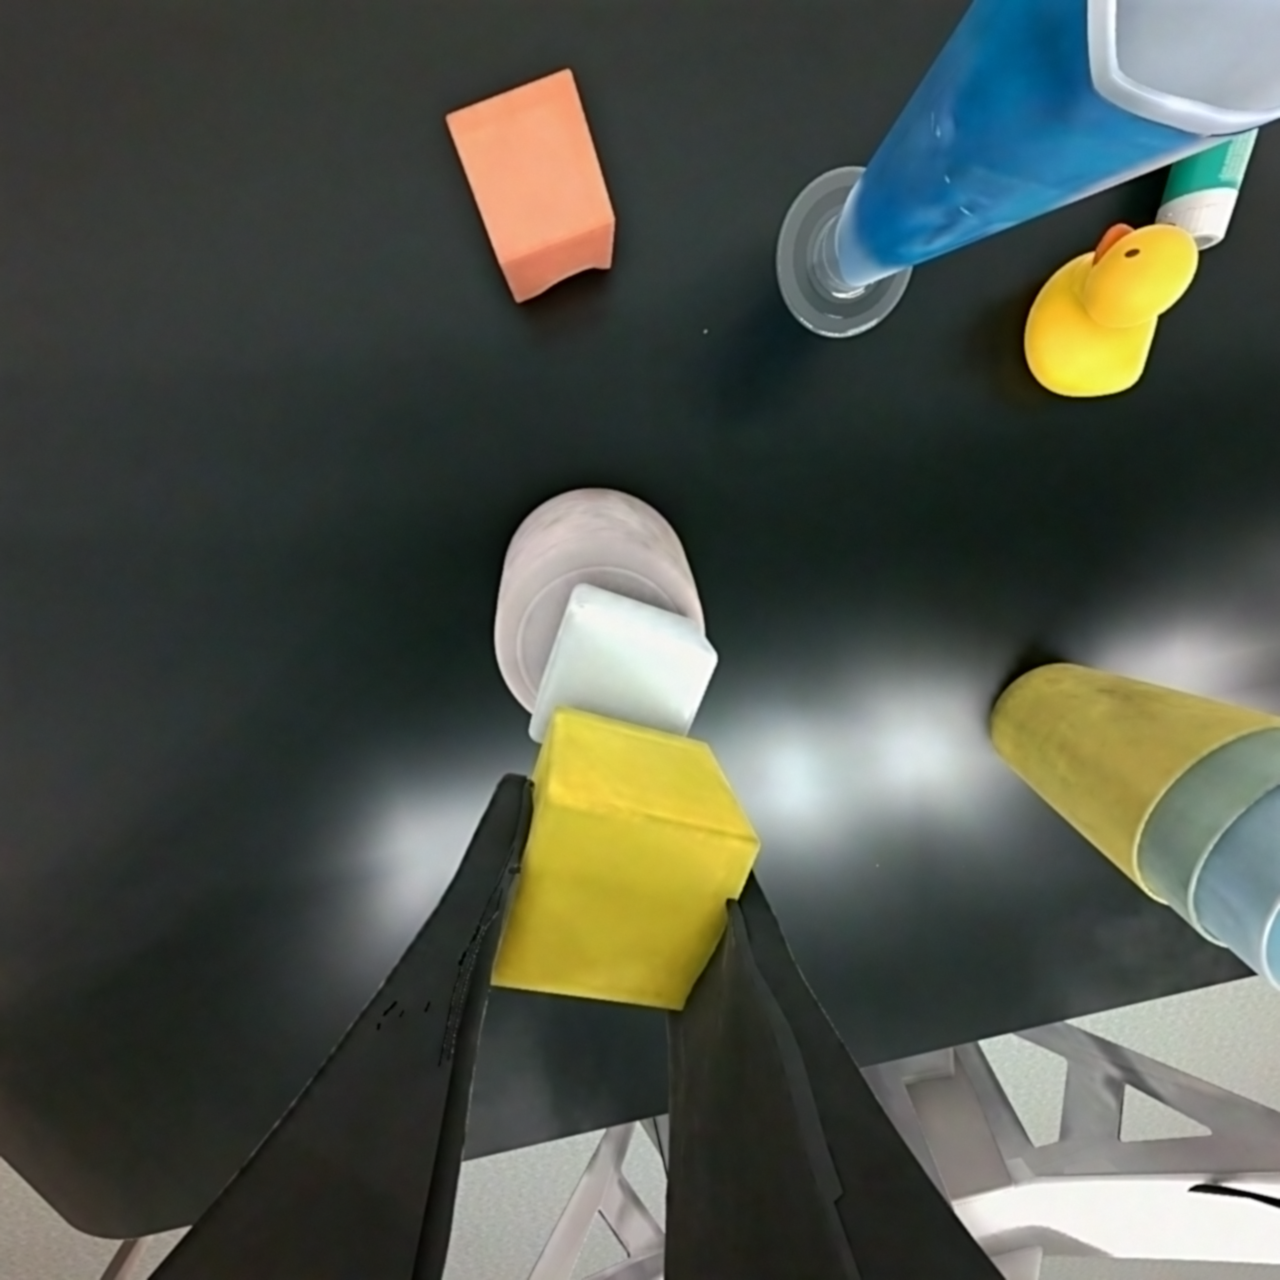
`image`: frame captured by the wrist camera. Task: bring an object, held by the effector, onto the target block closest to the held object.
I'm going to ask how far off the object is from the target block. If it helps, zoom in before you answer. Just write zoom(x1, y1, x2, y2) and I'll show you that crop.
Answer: zoom(400, 480, 920, 1000)
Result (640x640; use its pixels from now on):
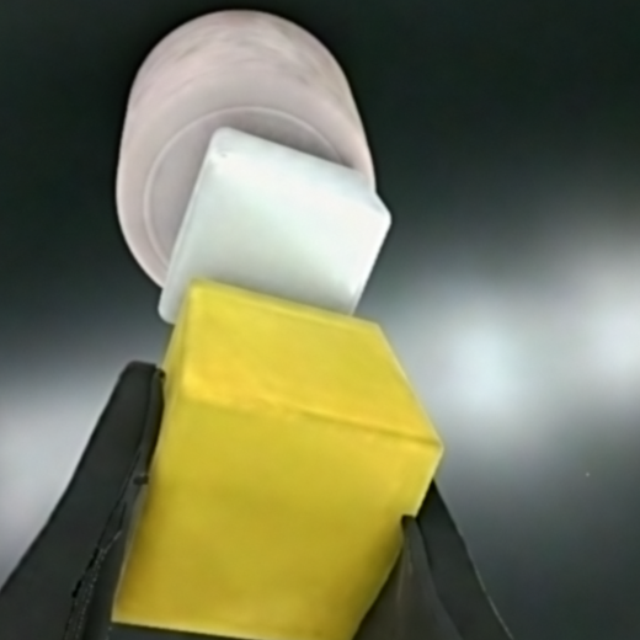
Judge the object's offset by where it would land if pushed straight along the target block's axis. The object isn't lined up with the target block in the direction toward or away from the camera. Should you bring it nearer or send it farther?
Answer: Nearer
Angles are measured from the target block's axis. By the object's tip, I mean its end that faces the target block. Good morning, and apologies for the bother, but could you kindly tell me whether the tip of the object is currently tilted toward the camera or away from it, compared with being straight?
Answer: Away
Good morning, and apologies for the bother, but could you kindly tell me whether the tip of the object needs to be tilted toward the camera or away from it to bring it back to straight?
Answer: Toward
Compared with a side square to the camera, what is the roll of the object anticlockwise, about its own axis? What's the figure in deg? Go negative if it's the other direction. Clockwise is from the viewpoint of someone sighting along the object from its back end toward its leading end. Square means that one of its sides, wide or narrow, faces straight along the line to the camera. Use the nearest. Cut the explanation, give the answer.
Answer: -23
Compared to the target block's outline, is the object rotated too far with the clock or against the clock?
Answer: against
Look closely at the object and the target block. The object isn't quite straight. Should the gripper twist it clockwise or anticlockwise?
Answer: clockwise
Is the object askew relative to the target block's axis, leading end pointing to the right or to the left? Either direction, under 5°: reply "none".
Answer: none
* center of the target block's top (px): (275, 271)
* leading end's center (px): (257, 386)
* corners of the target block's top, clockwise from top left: (213, 158), (396, 218), (329, 370), (157, 324)
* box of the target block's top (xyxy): [157, 158, 396, 370]
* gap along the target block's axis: 0.0031 m
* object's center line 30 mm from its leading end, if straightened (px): (265, 522)
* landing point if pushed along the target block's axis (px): (256, 375)
